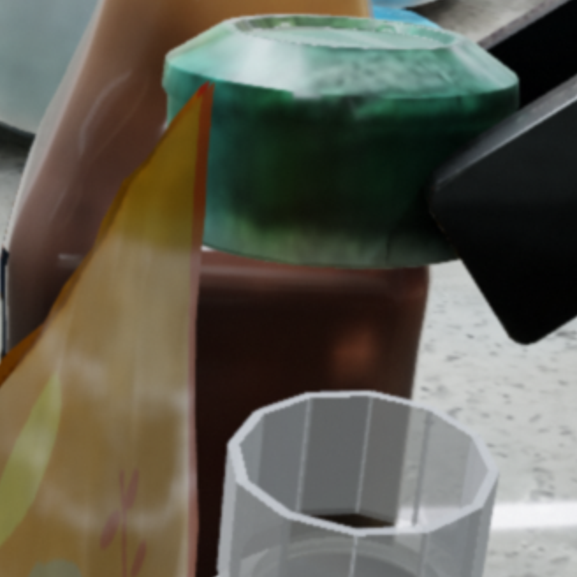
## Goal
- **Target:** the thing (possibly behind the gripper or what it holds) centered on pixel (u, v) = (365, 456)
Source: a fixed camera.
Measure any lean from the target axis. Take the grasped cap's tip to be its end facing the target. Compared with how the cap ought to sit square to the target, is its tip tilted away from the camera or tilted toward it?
Toward it

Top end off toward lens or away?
away

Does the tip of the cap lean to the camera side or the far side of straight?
It leans to the camera side, by 7.4°.

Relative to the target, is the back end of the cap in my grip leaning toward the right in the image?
No

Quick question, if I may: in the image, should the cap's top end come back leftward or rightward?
It should come back 3.7° rightward.

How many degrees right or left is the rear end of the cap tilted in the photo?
3.7° left.

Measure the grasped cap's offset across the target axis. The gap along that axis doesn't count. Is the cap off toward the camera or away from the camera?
away from the camera

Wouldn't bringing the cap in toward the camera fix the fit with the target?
Yes

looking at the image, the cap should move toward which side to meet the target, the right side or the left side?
the right side

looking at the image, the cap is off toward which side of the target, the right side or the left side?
the left side

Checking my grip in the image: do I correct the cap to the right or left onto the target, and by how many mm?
Right, 6.7 mm
